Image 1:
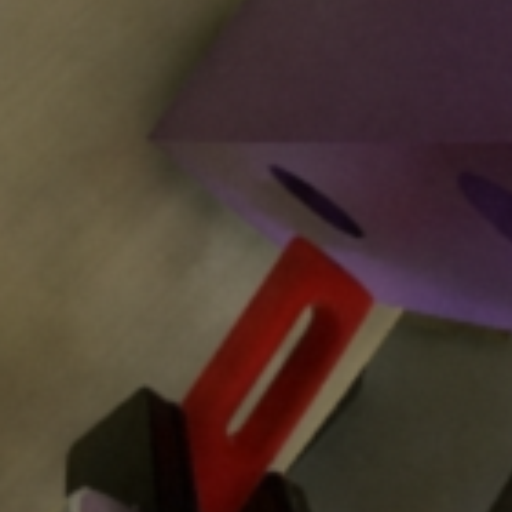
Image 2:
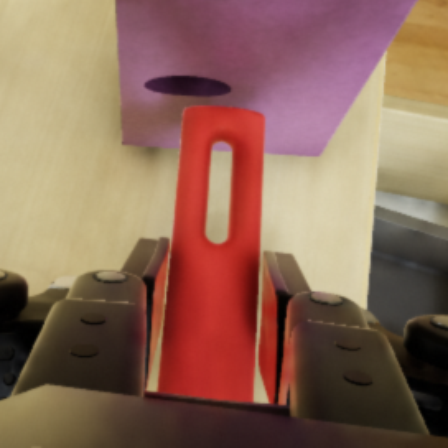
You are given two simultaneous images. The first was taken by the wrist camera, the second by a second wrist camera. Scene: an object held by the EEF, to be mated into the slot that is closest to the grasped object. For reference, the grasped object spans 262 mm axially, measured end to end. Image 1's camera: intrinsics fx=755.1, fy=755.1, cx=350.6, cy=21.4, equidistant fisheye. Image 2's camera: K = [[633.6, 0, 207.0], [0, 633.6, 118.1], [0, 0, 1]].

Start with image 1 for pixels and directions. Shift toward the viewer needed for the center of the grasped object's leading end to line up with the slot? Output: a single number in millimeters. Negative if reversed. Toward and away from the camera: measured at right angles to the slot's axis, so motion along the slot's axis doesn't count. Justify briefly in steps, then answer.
Image 1: leading end at (340, 265), slot at (319, 204)
Image 2: leading end at (225, 108), slot at (188, 86)
Let g be the gap along the axis, d the offset away from image 1's camera, and s the offset to the right in image 1
s ≈ 8.5 mm
In image 1 it looks 7.8 mm out along the axis: 0.96 g + 0.29 d - 0.01 s = 7.8
In image 2 it looks 10.0 mm across the axis (right is positive): 0.55 d + 0.84 s = 10.0
Solving: g = 6.6 mm, d = 5.2 mm
=> 5.2
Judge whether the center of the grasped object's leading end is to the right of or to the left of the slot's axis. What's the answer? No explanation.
Right
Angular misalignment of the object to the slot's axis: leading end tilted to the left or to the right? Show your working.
Leading end at (340, 265)
30 mm back along its center line: (246, 407)
If it were straight, that would be at (257, 414)
The difference has a component of 13.3 px to the left
At about 6.02 px/mm, that's 13.3 / 6.02 = 2.2 mm
Its rear end leans asin(2.2 / 30) = 4° that way, so its leading end points to the right
=> Right
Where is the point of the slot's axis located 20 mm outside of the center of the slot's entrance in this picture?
(262, 302)
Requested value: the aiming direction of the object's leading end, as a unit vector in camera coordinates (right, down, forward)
[0.52, -0.70, 0.49]
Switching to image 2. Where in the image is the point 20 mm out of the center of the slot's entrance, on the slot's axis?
(185, 154)
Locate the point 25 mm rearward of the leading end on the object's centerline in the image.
(217, 200)
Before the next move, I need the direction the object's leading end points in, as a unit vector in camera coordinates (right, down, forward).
[0.08, -0.90, 0.43]
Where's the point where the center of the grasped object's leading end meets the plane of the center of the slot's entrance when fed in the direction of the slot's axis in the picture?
(225, 87)
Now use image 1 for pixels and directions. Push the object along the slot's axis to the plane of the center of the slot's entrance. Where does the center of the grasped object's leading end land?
(357, 234)
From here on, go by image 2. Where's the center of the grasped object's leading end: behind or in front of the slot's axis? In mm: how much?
0.0 mm
